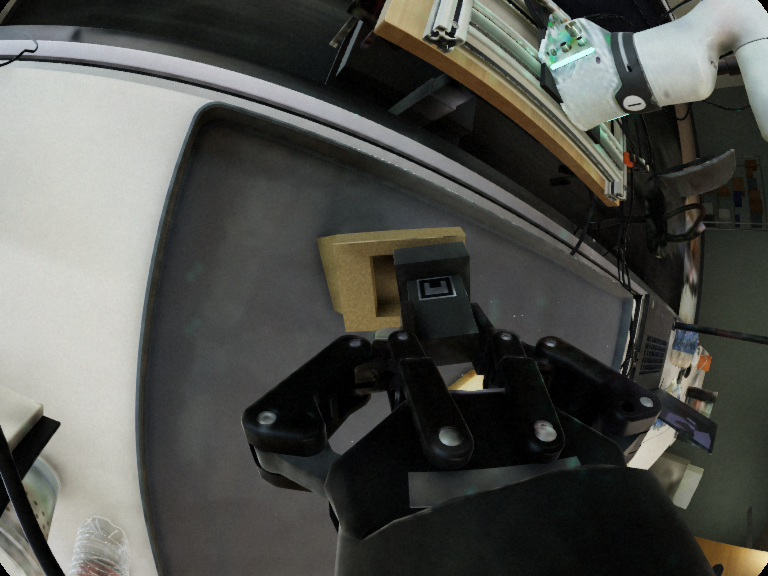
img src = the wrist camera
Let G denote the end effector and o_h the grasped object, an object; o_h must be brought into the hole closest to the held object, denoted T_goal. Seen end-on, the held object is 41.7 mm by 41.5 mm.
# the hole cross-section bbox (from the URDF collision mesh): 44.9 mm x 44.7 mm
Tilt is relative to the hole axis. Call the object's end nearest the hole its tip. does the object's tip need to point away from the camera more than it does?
yes
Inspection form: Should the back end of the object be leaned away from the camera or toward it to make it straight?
The back end should be leaned 8.4° toward the camera.
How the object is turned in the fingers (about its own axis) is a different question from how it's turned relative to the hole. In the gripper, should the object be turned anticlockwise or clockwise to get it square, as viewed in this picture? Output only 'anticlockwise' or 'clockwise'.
clockwise
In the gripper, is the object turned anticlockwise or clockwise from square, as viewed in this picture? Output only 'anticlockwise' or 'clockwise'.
anticlockwise
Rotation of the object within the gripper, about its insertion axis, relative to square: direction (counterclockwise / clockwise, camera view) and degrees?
counterclockwise, 10.4°
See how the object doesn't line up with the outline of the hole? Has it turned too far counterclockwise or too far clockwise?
counterclockwise
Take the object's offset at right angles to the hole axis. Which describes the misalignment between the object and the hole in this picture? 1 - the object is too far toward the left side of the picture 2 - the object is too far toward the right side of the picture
2
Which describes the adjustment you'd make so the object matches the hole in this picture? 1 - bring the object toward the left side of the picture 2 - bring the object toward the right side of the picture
1
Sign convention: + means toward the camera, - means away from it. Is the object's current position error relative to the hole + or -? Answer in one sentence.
The error is +.
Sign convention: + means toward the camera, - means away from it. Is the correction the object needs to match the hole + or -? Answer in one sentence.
The correction is -.
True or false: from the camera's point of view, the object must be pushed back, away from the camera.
True
